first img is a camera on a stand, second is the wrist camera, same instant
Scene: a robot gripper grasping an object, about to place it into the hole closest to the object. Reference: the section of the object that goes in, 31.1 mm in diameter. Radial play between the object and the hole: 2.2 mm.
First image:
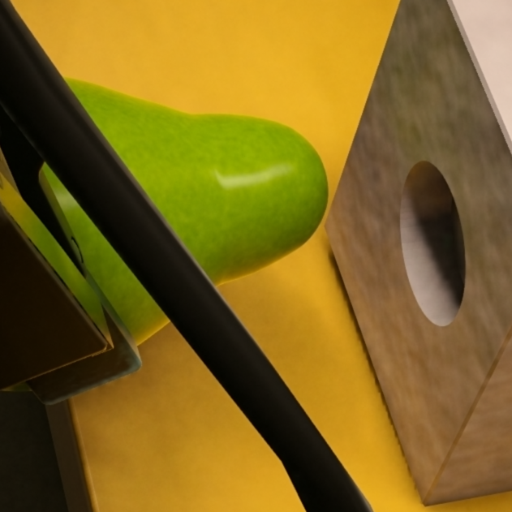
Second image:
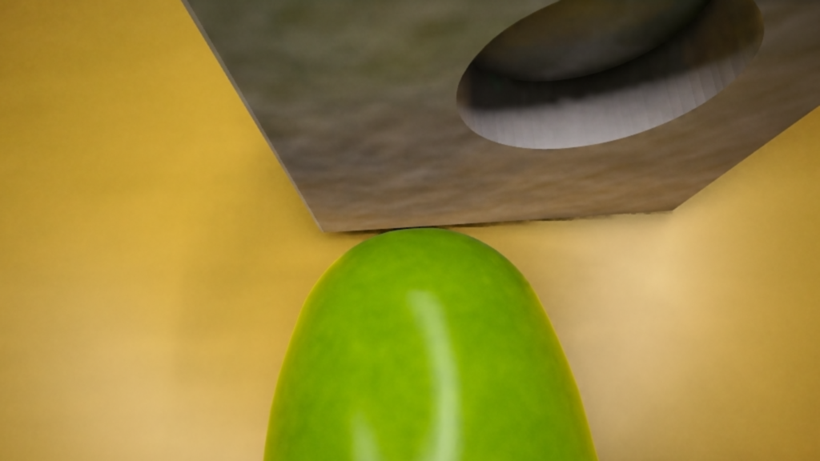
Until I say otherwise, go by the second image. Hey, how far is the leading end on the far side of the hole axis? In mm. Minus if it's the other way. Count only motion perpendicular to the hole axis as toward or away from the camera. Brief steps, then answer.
The second image: leading end at (414,234), hole at (597,85)
The first image: leading end at (322,179), hole at (431,243)
Let g be the gap along the axis, d the offset away from the second image's camera, and s the offset to the right in the second image
s ≈ -24.7 mm
In the second image it looks 12.2 mm out along the axis: 0.87 g + 0.48 d + 0.1 s = 12.2
In the first image it looks -17.1 mm across the axis (down is positive): 0.7 d + 0.71 s = -17.1
Solving: g = 16.5 mm, d = 0.6 mm
=> 0.6

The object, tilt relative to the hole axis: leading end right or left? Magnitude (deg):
1 degree right

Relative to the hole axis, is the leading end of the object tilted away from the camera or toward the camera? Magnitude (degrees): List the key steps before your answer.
If it were straight, the object would be seen about 73° from end-on
It's seen about 78° from end-on
Its rear end leans 78 - 73 = 5° away from the camera, so its leading end points toward the camera
=> 5 degrees toward
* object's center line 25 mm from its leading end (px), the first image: (212,198)
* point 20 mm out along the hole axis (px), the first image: (344,255)
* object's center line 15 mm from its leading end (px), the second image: (422,356)
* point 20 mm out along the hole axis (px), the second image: (626,237)
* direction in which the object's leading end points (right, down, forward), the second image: [-0.06, -0.97, 0.21]
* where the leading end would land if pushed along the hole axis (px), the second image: (407,119)
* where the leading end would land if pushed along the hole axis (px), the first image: (391,171)
